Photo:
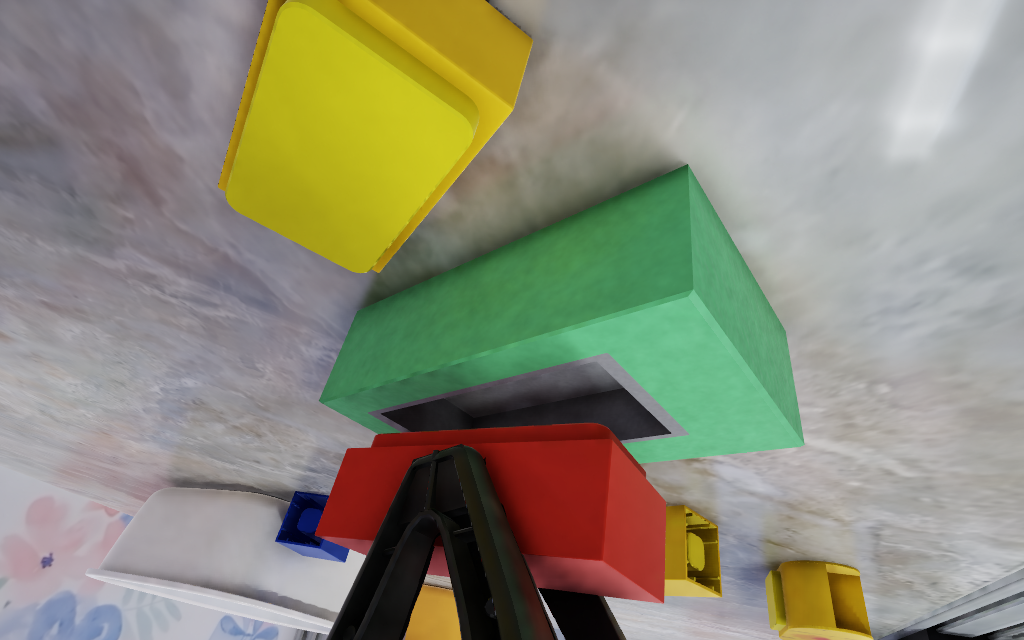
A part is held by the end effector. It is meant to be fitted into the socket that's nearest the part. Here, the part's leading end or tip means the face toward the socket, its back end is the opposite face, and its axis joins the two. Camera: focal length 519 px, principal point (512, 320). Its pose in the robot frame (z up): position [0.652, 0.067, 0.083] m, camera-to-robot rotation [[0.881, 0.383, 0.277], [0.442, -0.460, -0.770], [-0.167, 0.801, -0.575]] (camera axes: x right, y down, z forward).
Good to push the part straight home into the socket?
Not yet. Twist the part 9° counterclockwise, as seen from its back end. Shift the part 1.5 mm right and 4.2 mm away from the camera. Then guide it straight in.
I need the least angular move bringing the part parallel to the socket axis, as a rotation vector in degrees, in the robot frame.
[-2, 0, 0]
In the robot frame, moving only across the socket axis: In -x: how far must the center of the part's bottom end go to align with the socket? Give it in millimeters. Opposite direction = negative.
-3.0
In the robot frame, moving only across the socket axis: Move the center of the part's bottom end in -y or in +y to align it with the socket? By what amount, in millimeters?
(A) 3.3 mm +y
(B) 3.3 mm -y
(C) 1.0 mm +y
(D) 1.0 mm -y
B
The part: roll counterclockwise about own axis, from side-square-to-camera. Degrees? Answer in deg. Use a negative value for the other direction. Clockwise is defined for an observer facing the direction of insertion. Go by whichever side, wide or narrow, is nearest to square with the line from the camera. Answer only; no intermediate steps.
+34
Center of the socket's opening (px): (515, 422)
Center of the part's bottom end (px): (503, 453)
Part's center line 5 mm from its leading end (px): (498, 475)
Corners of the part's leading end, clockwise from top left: (369, 433), (604, 420), (650, 475), (435, 475)
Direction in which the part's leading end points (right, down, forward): [0.18, -0.81, 0.56]
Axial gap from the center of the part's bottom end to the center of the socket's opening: 9.7 mm
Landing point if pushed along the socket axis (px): (510, 414)
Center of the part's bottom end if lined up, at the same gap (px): (508, 461)
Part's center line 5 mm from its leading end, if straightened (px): (498, 475)
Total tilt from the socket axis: 2°
